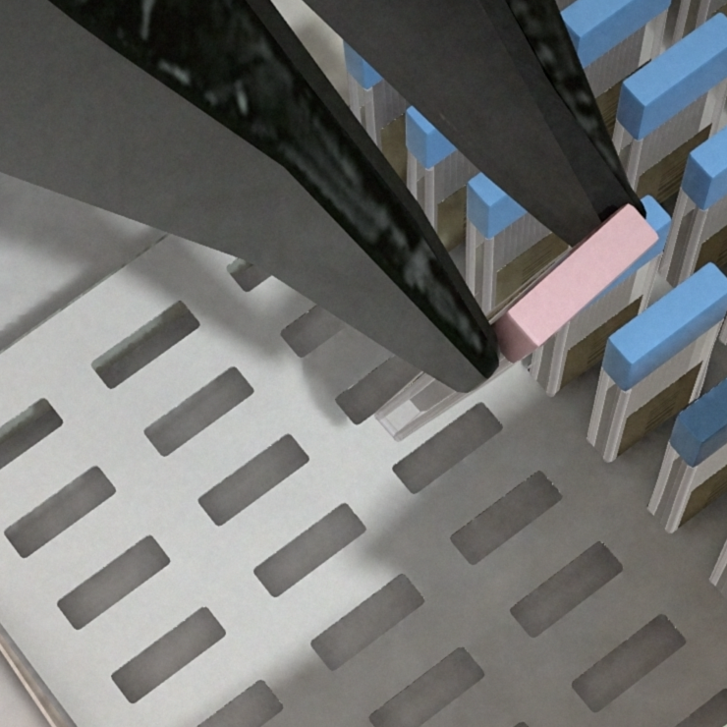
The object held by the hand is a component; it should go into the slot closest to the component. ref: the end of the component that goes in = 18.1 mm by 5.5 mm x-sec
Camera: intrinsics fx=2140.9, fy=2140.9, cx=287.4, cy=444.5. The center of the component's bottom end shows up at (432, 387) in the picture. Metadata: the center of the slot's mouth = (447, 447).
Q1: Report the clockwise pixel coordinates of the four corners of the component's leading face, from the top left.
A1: (371, 415), (466, 330), (492, 360), (397, 445)
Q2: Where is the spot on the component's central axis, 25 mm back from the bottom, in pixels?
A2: (474, 355)
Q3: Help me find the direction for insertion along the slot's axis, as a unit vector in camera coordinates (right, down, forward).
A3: [0.06, 0.34, 0.94]
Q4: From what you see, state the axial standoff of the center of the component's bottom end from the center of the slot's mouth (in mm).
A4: 31.3
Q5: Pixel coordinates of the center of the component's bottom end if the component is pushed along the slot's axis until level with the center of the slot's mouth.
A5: (431, 462)
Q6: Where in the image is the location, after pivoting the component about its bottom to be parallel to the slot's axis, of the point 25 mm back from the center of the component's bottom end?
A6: (432, 316)
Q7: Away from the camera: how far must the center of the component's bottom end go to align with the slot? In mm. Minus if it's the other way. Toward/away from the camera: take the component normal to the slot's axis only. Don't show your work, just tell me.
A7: +2.4
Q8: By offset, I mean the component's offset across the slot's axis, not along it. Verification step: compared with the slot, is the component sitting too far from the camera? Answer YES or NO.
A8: NO
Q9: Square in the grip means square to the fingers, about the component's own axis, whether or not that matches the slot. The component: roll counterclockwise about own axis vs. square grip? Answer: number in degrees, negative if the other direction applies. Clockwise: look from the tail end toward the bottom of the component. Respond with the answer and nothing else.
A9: -7
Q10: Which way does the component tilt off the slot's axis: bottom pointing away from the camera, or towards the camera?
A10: away
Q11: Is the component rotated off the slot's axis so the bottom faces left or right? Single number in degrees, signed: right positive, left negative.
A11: -12
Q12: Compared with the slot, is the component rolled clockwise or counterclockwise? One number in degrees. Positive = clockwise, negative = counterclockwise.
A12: -6
